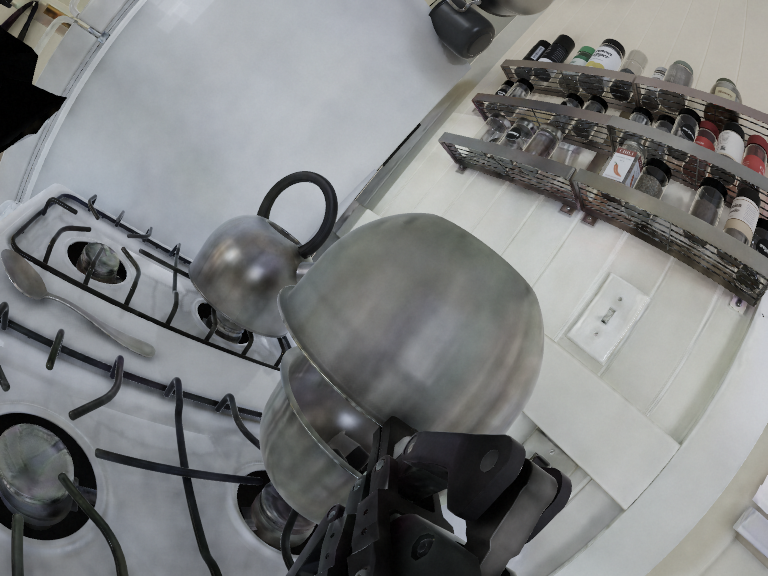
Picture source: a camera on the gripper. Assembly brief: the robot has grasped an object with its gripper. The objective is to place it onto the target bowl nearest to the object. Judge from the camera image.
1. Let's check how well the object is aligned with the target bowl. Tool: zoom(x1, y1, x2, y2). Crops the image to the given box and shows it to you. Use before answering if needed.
zoom(160, 180, 550, 570)
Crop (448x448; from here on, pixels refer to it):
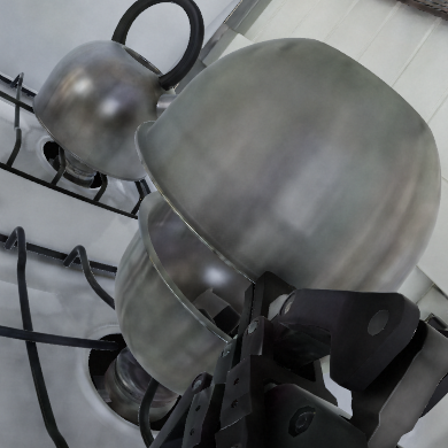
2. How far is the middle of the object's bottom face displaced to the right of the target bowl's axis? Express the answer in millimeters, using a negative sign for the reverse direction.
-16.4
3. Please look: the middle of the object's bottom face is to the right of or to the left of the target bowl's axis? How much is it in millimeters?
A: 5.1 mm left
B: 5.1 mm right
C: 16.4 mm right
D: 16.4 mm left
D
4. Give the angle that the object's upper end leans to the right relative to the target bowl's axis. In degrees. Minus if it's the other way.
0
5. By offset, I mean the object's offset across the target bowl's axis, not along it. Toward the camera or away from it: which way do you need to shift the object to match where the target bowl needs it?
Toward
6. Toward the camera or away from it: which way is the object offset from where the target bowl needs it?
Away
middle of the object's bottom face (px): (266, 218)
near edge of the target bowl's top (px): (207, 326)
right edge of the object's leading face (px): (382, 310)
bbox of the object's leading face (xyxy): [134, 122, 383, 333]
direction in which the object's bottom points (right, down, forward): [-0.61, 0.79, 0.08]
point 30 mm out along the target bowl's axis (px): (276, 242)
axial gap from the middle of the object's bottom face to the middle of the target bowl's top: 35.8 mm
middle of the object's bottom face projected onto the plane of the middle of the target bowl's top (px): (235, 253)
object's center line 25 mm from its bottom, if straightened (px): (289, 191)
